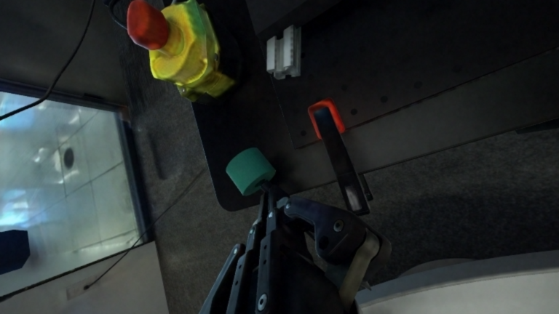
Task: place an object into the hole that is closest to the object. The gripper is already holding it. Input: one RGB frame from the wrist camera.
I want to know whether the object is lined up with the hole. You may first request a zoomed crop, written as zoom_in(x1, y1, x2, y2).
zoom_in(210, 150, 310, 250)
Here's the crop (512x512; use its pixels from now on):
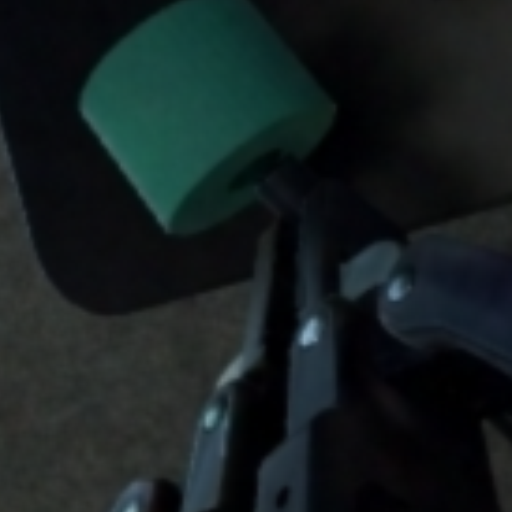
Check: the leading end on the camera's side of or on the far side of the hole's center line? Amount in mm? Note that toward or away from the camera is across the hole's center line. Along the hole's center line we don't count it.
Unclear from this view: somewhere between 5 mm to the camera's side and 7 mm to the far side. I'd look again from closer, or from another side.
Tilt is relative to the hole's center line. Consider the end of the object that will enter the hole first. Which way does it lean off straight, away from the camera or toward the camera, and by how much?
Toward the camera, 16°
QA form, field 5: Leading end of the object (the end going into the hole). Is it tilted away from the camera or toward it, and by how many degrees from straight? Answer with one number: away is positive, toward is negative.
-16°
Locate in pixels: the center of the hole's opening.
[255, 170]
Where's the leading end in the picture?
[271, 170]
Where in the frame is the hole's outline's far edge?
[260, 176]
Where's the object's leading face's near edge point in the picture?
[272, 170]
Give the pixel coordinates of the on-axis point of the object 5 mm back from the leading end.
[290, 189]
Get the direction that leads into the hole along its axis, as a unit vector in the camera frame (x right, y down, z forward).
[-0.62, -0.73, 0.30]
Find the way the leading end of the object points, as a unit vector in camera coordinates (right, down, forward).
[-0.71, -0.70, 0.00]
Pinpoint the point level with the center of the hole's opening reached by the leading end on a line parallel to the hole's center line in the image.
[265, 162]
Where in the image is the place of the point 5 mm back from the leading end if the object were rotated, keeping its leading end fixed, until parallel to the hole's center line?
[287, 191]
